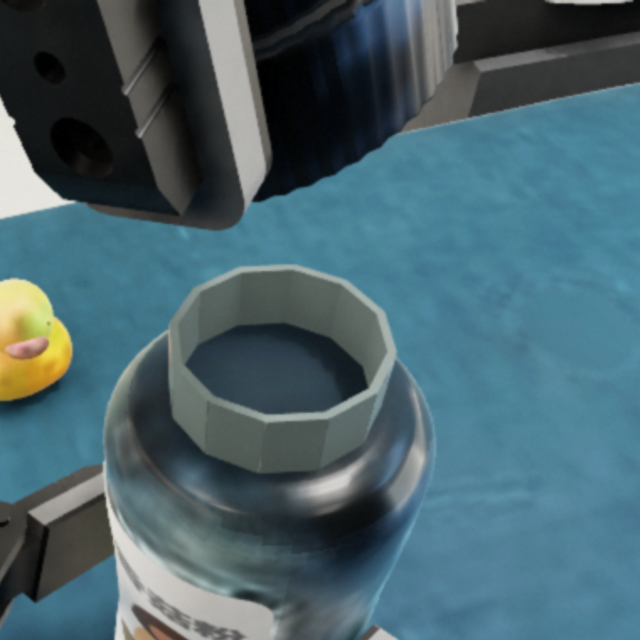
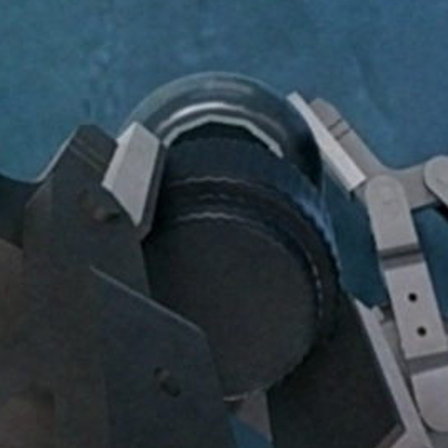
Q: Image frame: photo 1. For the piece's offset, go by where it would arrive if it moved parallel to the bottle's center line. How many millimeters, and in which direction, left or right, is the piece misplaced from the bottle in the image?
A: 5.0 mm, left

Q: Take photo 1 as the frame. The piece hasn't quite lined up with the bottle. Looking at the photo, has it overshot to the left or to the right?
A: It has overshot to the left.

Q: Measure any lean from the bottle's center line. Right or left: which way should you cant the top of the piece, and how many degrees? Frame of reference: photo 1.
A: Right, 20.3 degrees

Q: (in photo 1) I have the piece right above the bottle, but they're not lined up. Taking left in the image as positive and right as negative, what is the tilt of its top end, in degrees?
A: 20.3°

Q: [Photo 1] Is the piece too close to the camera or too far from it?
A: Too close

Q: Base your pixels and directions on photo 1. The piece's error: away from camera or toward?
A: Toward the camera.
